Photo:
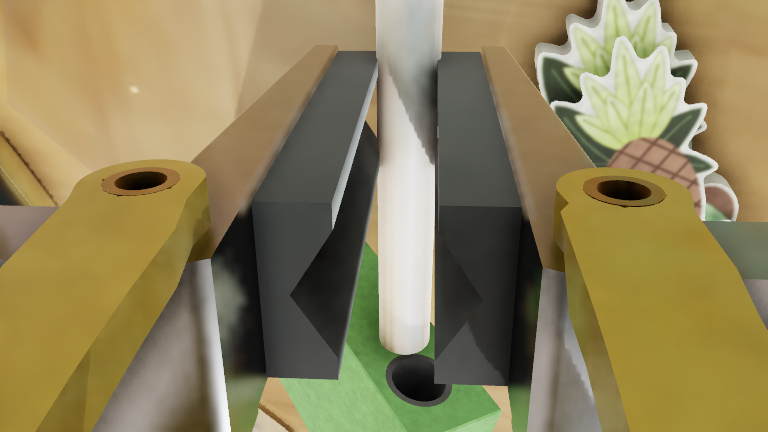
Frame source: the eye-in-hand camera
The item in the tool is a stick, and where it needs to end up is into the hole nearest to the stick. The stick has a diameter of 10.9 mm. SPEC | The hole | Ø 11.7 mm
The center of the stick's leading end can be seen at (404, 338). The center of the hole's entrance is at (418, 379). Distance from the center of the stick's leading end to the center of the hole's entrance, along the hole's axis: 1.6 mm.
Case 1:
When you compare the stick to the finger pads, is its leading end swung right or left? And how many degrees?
1° left

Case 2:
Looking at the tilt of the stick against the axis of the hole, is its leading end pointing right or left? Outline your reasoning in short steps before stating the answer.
Leading end at (404, 338)
50 mm back along its center line: (407, 137)
If it were straight, that would be at (464, 145)
The difference has a component of 56.4 px left
At about 5.52 px/mm, that's 56.4 / 5.52 = 10.2 mm
Its back end leans asin(10.2 / 50) = 12° that way, so its leading end points right
Answer: right

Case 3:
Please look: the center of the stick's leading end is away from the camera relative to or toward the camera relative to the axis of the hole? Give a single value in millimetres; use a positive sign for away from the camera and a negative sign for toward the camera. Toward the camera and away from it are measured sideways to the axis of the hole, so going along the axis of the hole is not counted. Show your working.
Leading end at (404, 338), hole at (418, 379)
Gap along the axis ≈ 1.6 mm
Pushed straight in, it lands at (402, 343)
Its miss has a component of 28.2 px away from the camera
Scale that way ≈ 3.34 px/mm
Offset = 28.2 / 3.34 = 8.4 mm
Answer: 8.4
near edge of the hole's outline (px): (412, 399)
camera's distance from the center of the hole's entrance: 15.8 cm
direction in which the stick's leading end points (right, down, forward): [0.00, 0.83, 0.56]
